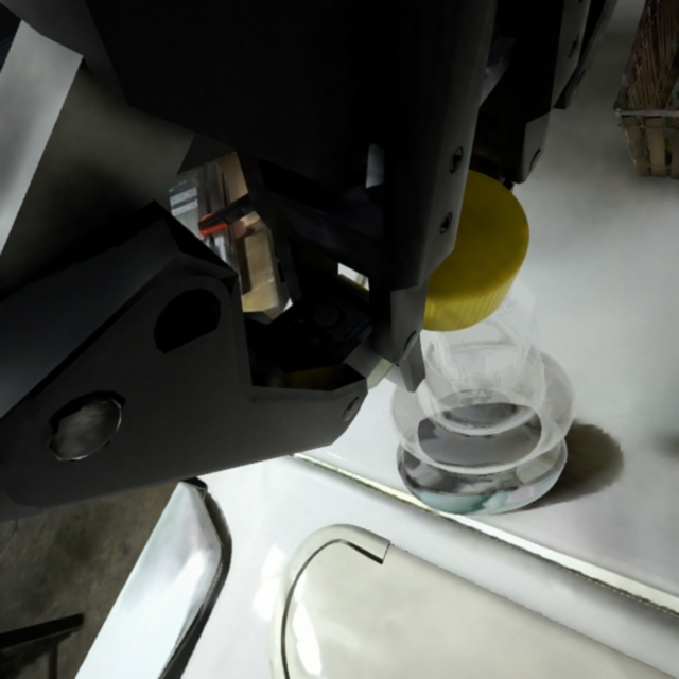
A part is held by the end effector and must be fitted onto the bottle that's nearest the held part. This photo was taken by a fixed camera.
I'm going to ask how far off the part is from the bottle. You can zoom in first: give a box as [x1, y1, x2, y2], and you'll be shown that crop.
[350, 100, 670, 420]
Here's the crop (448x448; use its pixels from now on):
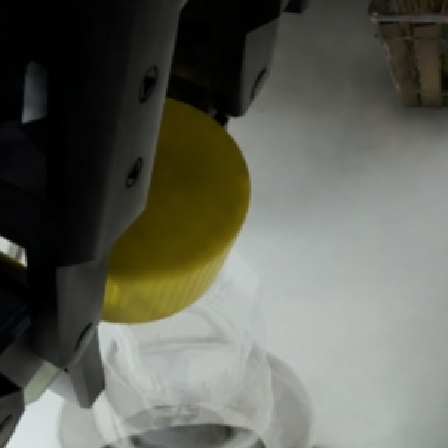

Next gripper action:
Swing the part's top 9° to the left and 5° further from the camera, pivoting on its lower end. Shift the part 9.9 mm to the right and 4.9 mm nearer to the camera. Then guide it straight on.
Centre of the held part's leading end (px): (123, 235)
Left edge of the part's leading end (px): (26, 234)
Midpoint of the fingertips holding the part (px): (109, 303)
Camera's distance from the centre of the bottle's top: 11.5 cm
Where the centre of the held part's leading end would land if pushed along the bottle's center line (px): (127, 269)
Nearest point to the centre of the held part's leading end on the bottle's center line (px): (184, 254)
